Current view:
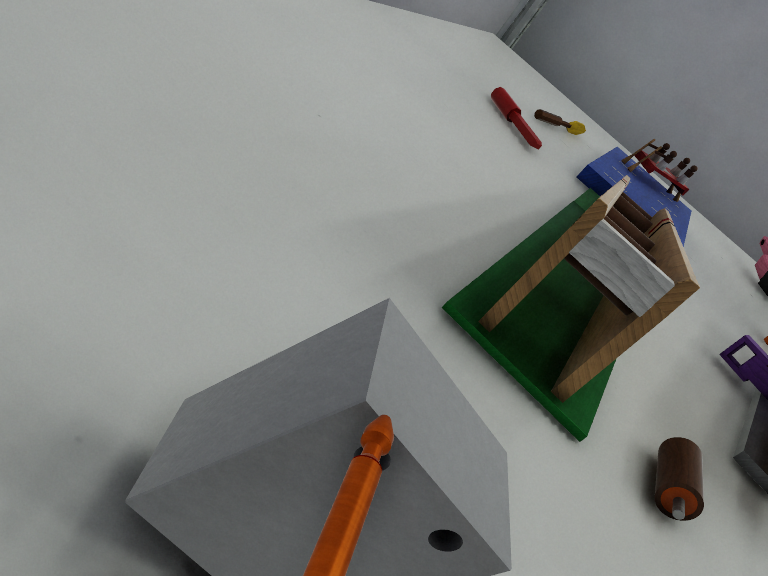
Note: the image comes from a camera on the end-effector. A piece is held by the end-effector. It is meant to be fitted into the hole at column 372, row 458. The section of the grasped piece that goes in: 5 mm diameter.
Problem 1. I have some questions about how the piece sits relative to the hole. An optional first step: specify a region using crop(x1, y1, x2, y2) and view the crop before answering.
crop(180, 256, 500, 576)
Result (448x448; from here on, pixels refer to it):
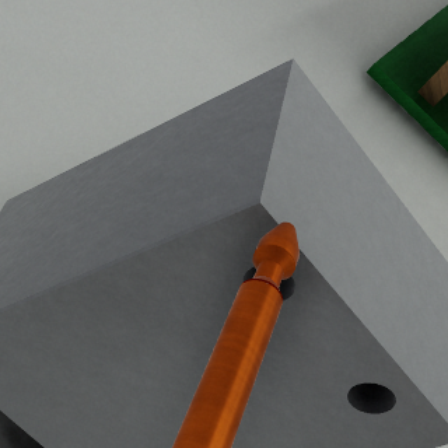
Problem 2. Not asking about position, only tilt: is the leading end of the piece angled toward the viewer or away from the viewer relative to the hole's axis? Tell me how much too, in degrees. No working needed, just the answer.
3° away
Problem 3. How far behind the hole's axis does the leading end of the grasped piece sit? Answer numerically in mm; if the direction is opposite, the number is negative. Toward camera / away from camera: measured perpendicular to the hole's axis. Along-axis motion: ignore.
-12
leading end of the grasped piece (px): [287, 227]
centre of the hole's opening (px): [269, 283]
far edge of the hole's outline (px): [265, 301]
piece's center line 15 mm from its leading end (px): [251, 319]
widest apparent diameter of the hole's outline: 53 px
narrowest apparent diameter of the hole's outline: 36 px
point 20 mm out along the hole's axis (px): [241, 422]
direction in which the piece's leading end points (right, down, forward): [0.25, -0.47, 0.85]
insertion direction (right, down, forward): [0.14, -0.53, 0.84]
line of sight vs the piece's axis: 43°
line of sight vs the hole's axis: 49°
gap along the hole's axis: 2 mm
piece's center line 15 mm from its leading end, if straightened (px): [268, 328]
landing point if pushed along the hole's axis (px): [289, 218]
